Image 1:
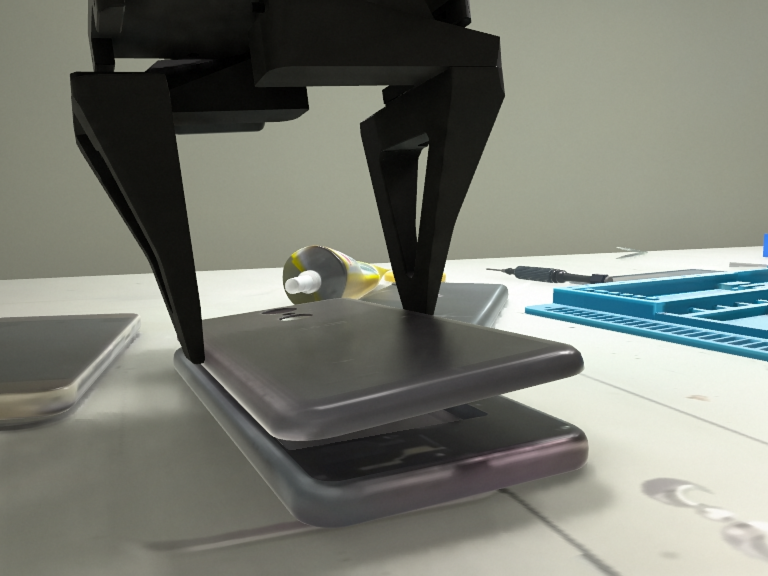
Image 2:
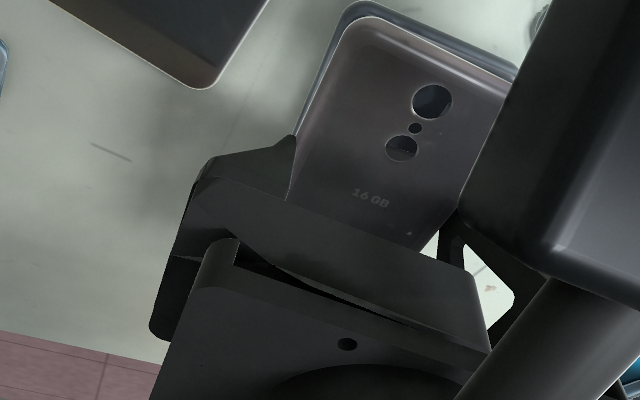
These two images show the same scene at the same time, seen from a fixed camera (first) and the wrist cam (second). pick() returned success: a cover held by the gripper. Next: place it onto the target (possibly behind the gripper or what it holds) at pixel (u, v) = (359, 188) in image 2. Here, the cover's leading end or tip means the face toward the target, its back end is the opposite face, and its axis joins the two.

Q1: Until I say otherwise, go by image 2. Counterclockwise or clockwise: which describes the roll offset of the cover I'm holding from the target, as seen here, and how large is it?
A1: Clockwise, 2°.
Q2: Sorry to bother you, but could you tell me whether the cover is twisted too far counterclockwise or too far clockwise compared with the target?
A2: Clockwise
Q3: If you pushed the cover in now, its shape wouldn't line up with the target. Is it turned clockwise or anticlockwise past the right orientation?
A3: It's turned clockwise past it.
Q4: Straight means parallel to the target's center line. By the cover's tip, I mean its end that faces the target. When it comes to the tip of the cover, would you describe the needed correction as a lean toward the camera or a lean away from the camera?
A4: Toward
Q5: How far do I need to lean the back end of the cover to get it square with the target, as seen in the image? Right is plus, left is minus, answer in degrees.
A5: 3°
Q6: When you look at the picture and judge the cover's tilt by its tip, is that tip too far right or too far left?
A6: The tip is too far right.
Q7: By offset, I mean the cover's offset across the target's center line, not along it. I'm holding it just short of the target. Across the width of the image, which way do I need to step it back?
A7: To the right.
